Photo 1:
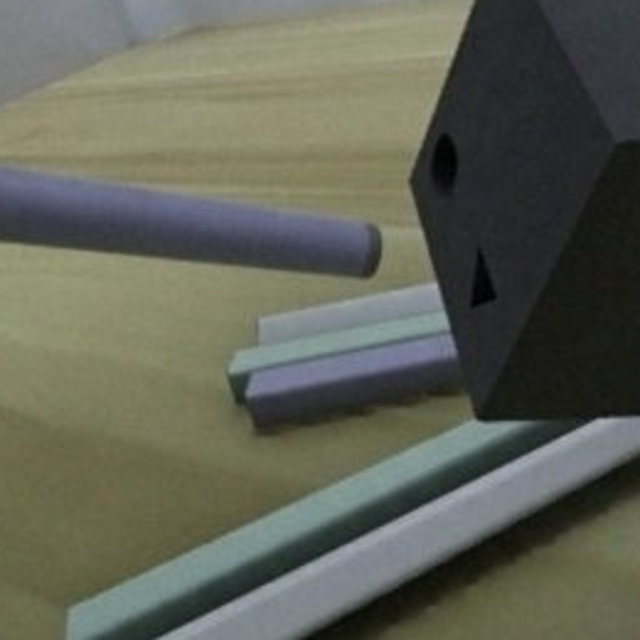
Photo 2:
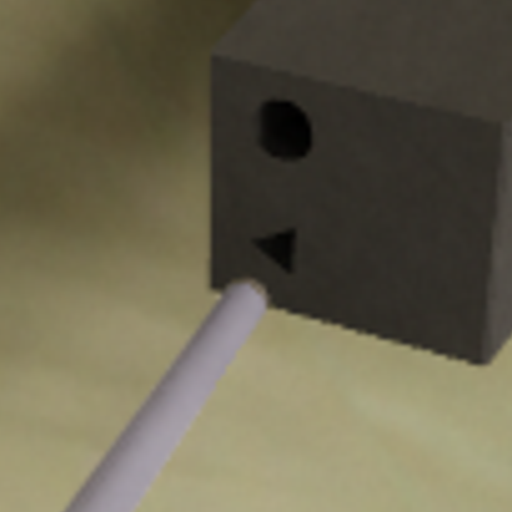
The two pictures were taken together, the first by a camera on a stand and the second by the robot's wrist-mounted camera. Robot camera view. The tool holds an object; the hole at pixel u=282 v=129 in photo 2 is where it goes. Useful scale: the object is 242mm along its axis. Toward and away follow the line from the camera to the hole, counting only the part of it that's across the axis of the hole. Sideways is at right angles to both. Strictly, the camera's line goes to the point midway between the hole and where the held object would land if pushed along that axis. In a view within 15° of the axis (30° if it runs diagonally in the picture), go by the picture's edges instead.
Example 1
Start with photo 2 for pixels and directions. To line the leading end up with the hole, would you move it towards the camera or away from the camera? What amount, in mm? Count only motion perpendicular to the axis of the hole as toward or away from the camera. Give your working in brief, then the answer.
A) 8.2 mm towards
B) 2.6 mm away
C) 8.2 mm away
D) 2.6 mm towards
Photo 2: leading end at [248, 295], hole at [282, 129]
Photo 1: leading end at [374, 252], hole at [443, 168]
Let g be the gap along the axis, d the offset away from photo 2's camera, and s the offset to the right in photo 2
s ≈ 7.5 mm
In photo 2 it looks 11.9 mm out along the axis: 0.67 g + 0.74 d - 0.01 s = 11.9
In photo 1 it looks 4.9 mm out along the axis: 0.93 g - 0.08 d - 0.35 s = 4.9
Solving: g = 8.8 mm, d = 8.2 mm
Final answer: A
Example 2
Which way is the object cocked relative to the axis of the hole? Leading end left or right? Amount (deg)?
4° left
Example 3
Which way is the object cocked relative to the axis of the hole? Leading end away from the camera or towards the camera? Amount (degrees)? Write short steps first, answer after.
If it were straight, the object would be seen about 45° from end-on
It's seen about 40° from end-on
Its tail end leans 45 - 40 = 5° towards the camera, so its leading end points away from the camera
Final answer: 5° away
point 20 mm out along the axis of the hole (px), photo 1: [212, 156]
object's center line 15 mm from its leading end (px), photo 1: [170, 225]
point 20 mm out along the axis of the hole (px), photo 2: [170, 257]
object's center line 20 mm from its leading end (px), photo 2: [158, 424]
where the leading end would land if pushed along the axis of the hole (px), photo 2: [295, 240]
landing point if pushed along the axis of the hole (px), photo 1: [483, 254]
